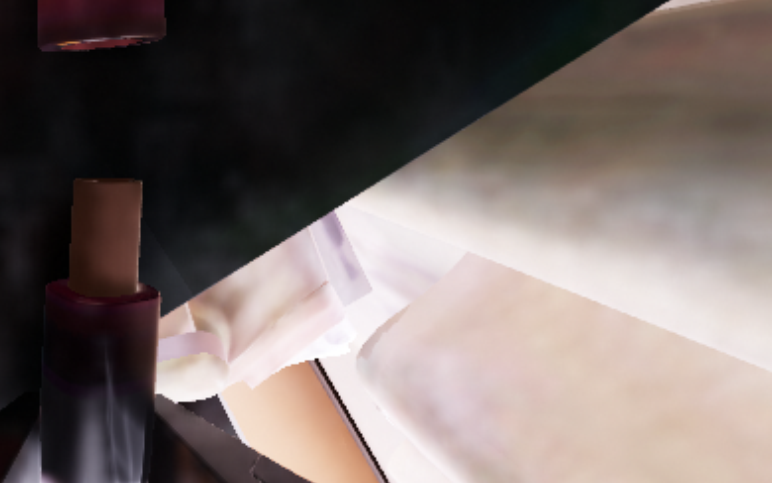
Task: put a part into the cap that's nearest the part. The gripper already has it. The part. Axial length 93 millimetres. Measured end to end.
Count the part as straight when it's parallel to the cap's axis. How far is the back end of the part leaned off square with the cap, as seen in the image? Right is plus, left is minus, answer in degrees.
-5°

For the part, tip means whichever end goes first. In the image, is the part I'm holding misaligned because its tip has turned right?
Yes

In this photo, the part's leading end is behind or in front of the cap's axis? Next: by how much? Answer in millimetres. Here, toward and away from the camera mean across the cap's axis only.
Unclear from this view: probably between 6.0 mm in front and 8.0 mm behind. I'd look again from closer, or from another side.

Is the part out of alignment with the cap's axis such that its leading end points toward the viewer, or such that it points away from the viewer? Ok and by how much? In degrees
5 deg away
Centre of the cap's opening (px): (101, 44)
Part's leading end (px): (107, 179)
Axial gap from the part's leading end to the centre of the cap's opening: 19.9 mm
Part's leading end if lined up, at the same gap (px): (107, 179)
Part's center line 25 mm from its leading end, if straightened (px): (113, 313)
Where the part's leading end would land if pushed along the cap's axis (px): (102, 44)
